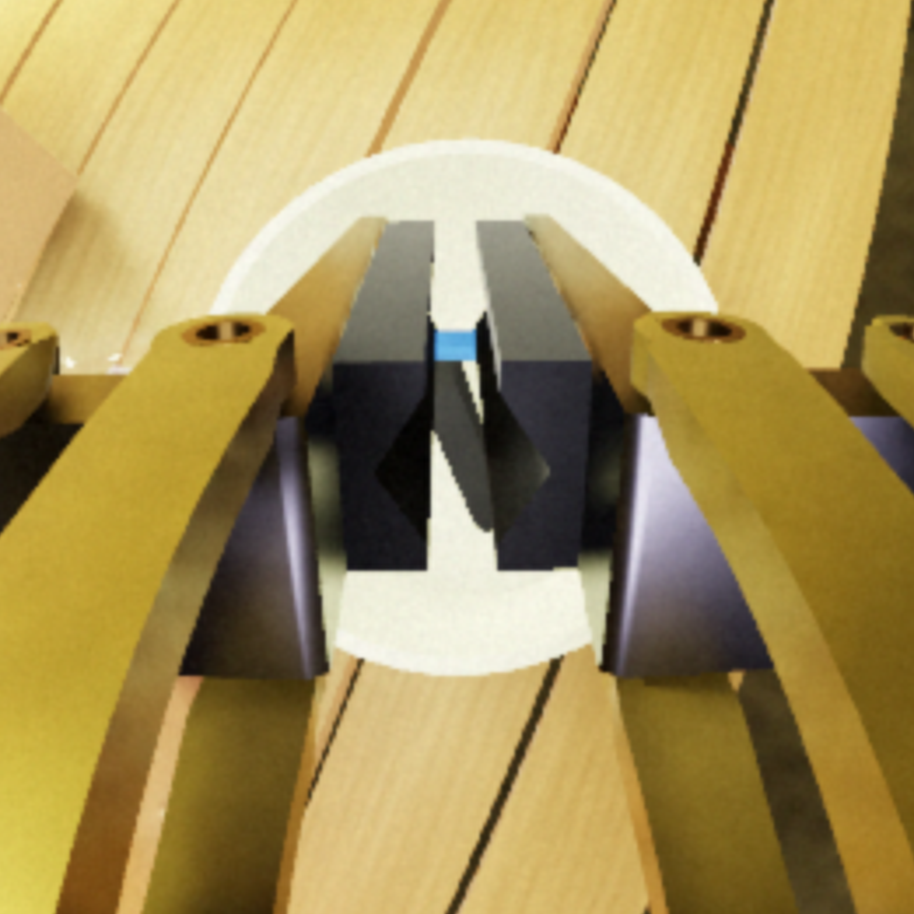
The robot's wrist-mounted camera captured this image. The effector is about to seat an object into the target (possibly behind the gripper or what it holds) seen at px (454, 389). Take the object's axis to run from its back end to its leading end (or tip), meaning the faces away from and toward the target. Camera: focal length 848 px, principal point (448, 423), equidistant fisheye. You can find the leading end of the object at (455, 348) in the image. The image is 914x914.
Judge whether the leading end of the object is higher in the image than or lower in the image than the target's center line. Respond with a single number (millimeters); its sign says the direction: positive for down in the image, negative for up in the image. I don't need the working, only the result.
-5.4
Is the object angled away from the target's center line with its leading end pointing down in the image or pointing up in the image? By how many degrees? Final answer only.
0 degrees
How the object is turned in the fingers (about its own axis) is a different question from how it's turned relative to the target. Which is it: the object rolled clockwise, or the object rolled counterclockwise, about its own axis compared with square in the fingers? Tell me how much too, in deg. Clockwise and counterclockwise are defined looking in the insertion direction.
1 degree clockwise
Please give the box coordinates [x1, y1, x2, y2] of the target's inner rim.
[206, 153, 717, 657]
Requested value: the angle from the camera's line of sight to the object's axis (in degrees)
15
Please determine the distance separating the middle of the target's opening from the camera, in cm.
14.4 cm
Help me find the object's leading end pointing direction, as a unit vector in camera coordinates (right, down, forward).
[0.01, 0.18, 0.98]
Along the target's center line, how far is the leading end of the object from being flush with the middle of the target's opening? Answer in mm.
Unclear when looking along the axis: probably 0 to 10 mm. A side view would help.
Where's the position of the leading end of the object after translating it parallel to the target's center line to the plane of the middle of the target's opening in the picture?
(459, 358)
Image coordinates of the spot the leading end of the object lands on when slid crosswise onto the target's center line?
(450, 380)
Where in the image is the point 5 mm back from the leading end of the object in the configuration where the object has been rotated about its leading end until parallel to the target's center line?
(452, 340)
